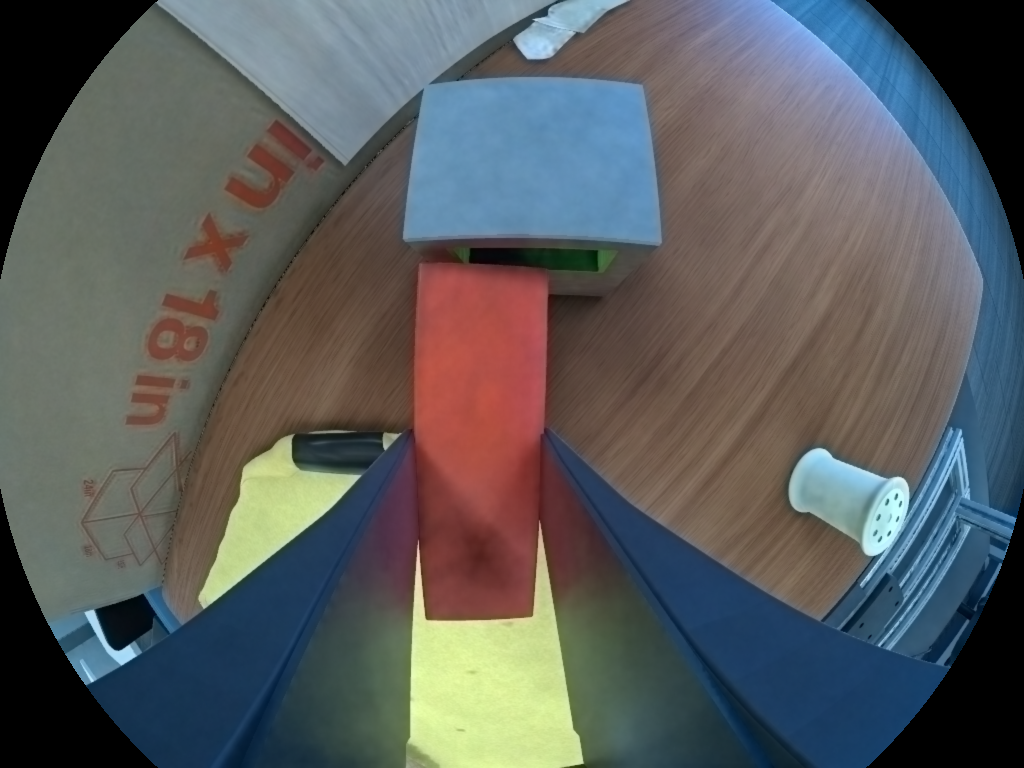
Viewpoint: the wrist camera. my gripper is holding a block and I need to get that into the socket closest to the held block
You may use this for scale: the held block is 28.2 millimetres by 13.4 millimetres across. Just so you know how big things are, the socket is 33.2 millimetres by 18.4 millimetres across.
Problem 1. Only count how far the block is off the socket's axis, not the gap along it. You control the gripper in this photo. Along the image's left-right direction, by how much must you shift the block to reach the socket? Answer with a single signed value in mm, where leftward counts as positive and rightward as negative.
-11.4 mm

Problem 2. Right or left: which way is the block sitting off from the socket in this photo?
left
